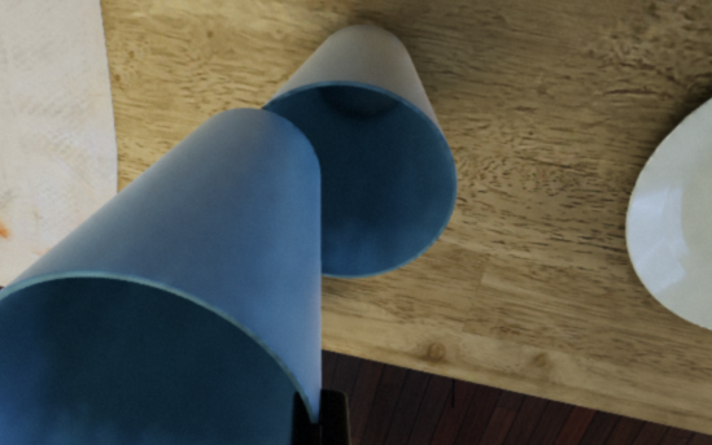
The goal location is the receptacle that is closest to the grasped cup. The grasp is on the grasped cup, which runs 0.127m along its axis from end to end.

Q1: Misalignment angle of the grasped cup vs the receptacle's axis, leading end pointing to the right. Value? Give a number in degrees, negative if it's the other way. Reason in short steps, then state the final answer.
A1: Leading end at (253, 168)
50 mm back along its center line: (220, 240)
If it were straight, that would be at (223, 241)
The difference has a component of 3.2 px to the left
At about 3.05 px/mm, that's 3.2 / 3.05 = 1.0 mm
Its rear end leans asin(1.0 / 50) = 1° that way, so its leading end points to the right
Answer: +1
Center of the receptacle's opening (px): (340, 188)
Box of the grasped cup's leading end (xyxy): [188, 106, 319, 225]
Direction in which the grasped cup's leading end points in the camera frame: [0.18, -0.50, 0.84]
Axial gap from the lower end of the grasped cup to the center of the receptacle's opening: 1.4 mm
